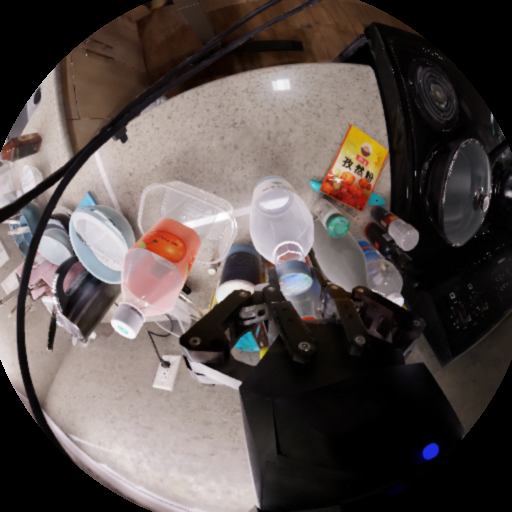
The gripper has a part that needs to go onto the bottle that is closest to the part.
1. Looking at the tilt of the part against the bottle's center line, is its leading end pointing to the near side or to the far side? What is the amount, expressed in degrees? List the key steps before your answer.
Leading end at (292, 272)
10 mm back along its center line: (293, 281)
If it were straight, that would be at (293, 279)
The difference has a component of 1.8 px to the far side
At about 0.88 px/mm, that's 1.8 / 0.88 = 2.0 mm
Its back end leans asin(2.0 / 10) = 12° that way, so its leading end points to the near side
Answer: 12 deg to the near side

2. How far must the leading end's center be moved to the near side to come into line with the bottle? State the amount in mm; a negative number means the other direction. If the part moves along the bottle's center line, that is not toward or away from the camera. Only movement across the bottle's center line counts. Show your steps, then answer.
Leading end at (292, 272), bottle at (290, 263)
Gap along the axis ≈ 6.0 mm
Pushed straight on, it lands at (291, 268)
Its miss has a component of 5.2 px to the far side
Scale that way ≈ 0.89 px/mm
Offset = 5.2 / 0.89 = 5.8 mm
Answer: 5.8
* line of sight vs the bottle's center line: 36 deg
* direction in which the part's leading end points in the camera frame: [0.00, -0.71, 0.71]
